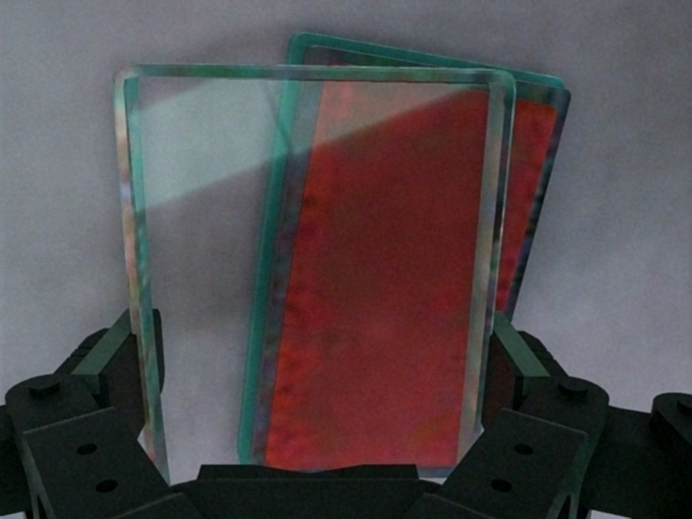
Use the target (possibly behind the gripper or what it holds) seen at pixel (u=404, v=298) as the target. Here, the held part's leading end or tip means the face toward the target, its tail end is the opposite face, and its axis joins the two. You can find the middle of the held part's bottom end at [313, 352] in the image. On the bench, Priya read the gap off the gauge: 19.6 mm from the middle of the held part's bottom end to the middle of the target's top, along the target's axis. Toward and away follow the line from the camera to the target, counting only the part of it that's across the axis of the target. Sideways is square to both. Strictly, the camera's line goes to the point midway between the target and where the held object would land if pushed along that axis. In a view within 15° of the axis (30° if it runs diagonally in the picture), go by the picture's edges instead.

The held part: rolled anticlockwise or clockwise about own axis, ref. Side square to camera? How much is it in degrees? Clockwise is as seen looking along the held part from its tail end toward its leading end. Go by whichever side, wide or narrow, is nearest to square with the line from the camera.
1 deg anticlockwise

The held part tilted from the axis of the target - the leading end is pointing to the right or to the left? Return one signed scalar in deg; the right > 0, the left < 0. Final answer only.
10

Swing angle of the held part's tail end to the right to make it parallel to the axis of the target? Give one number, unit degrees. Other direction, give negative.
10

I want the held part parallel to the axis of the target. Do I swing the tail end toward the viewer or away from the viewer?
away

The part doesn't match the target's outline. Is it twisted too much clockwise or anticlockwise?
anticlockwise

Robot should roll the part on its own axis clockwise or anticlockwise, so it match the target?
clockwise

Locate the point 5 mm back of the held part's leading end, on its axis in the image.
[312, 363]

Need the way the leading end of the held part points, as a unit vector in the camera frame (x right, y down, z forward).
[-0.04, -0.32, 0.95]

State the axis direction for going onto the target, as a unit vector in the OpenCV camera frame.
[-0.25, -0.35, 0.91]

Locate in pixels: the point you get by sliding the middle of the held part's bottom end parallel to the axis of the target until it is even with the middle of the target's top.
[298, 316]
